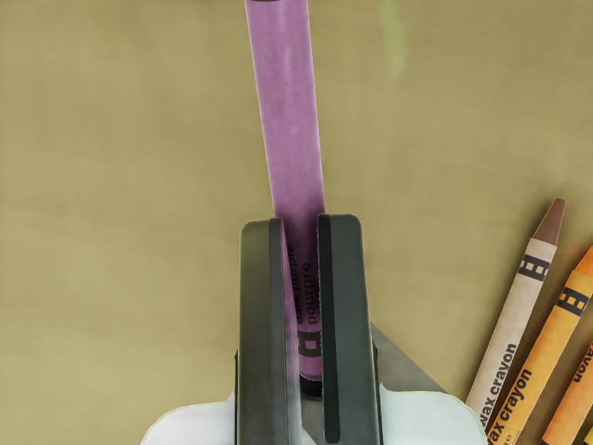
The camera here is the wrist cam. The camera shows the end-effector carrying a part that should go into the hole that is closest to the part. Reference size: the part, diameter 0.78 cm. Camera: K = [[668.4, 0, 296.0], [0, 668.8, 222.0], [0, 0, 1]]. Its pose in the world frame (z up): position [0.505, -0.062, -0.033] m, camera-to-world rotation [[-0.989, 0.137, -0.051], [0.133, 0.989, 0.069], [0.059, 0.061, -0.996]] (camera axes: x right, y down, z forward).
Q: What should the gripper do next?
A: It's lined up and straight, so slide it straight in.
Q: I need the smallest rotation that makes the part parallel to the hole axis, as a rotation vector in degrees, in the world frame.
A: [-1, 0, -1]
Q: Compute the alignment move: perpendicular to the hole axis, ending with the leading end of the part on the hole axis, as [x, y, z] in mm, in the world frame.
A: [-0.1, 0.2, 0.4]
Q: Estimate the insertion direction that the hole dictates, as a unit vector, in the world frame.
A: [0.00, 0.84, -0.54]
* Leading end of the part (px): (317, 366)
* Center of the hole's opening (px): (319, 378)
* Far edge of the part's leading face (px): (315, 351)
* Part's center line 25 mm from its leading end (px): (305, 260)
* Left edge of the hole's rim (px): (296, 380)
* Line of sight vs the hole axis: 40 degrees
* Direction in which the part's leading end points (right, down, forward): [0.10, 0.81, 0.58]
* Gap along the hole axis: 2.8 mm
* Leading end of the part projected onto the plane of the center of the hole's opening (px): (318, 376)
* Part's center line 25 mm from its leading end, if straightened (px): (307, 261)
